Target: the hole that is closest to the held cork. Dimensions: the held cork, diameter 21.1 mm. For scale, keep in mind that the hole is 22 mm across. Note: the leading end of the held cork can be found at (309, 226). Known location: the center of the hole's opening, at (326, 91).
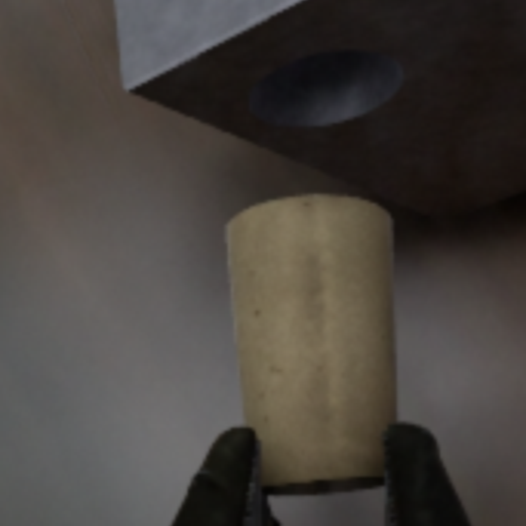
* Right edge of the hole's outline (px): (403, 76)
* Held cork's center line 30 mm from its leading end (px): (324, 484)
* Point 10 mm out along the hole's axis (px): (340, 156)
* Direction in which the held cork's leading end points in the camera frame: [-0.08, -0.86, 0.50]
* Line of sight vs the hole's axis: 63 degrees
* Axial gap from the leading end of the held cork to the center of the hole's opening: 19 mm
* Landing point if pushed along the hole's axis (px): (284, 93)

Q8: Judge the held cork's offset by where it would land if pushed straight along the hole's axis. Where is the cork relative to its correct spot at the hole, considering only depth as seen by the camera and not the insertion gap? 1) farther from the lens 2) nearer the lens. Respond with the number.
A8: 2

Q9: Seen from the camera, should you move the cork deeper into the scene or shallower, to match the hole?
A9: Deeper

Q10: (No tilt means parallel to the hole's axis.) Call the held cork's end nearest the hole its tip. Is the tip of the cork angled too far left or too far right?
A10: Too far right

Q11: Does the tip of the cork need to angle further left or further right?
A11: Further left

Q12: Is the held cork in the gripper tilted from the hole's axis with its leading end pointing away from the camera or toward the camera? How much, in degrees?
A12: Away, 4 degrees
